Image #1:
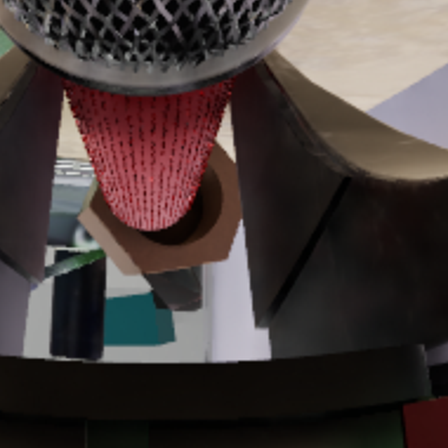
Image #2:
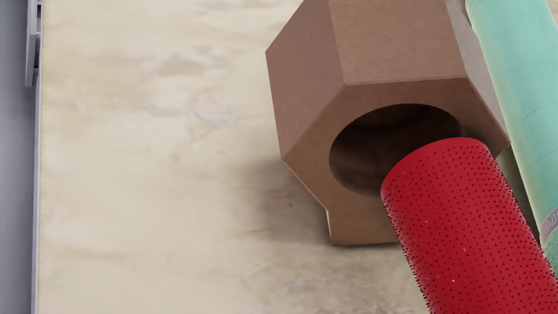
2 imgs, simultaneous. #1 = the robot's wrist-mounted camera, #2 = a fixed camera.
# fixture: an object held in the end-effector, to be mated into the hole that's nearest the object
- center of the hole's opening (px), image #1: [173, 196]
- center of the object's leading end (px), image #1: [149, 187]
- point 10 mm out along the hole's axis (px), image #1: [179, 193]
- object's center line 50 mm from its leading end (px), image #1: [149, 162]
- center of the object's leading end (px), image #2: [434, 173]
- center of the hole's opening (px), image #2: [397, 152]
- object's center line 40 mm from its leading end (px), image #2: [482, 273]
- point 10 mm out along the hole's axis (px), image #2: [402, 175]
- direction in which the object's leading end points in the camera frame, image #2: [-0.30, -0.76, 0.58]
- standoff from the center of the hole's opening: 0.60 cm
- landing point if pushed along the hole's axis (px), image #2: [430, 159]
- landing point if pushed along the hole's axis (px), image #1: [146, 189]
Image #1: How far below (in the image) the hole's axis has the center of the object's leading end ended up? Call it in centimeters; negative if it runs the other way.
-0.26
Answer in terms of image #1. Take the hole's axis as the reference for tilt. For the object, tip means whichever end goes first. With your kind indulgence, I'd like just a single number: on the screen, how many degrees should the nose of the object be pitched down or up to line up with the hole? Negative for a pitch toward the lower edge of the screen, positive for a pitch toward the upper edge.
+3°
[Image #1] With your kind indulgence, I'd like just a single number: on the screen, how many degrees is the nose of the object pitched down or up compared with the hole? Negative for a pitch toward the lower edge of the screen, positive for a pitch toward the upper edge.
-3°
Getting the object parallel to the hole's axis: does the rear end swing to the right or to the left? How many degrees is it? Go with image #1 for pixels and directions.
right, 12°
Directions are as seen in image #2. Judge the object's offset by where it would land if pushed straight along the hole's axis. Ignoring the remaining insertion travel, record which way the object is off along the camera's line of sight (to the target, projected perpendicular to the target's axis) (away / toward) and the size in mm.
Away, 7.3 mm
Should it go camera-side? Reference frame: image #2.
Yes.
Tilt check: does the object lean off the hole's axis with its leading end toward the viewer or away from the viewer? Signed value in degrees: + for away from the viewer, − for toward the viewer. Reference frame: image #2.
-7
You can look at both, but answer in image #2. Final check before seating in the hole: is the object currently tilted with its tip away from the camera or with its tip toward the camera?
It is tilted with its tip 7° toward the camera.
